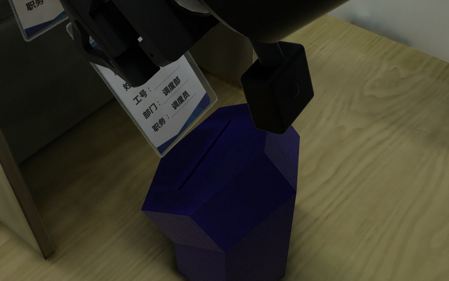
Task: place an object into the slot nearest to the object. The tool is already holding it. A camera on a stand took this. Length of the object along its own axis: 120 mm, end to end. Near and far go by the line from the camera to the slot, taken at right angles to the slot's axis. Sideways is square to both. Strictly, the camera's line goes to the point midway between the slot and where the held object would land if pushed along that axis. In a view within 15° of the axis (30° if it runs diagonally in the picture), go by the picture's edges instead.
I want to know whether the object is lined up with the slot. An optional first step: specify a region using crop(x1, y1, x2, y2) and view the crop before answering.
crop(110, 50, 300, 240)
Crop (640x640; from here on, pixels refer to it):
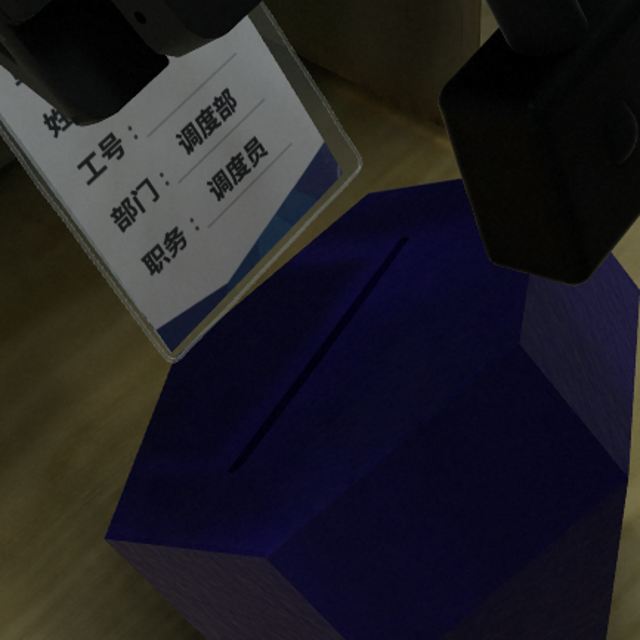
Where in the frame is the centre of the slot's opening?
[322, 350]
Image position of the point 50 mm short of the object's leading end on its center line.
[159, 93]
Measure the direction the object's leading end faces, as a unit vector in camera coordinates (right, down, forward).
[0.49, 0.76, 0.43]
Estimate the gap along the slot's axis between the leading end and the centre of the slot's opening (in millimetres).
25.5 mm
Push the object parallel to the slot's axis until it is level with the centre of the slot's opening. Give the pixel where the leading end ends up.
[337, 337]
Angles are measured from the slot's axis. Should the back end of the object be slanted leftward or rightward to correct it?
It should be slanted leftward.
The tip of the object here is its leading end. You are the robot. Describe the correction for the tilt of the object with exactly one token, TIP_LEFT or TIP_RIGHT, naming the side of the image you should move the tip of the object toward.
TIP_RIGHT
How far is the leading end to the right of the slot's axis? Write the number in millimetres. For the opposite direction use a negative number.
+4.7
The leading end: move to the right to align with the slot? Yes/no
no
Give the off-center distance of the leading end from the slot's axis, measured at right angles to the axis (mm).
4.7 mm
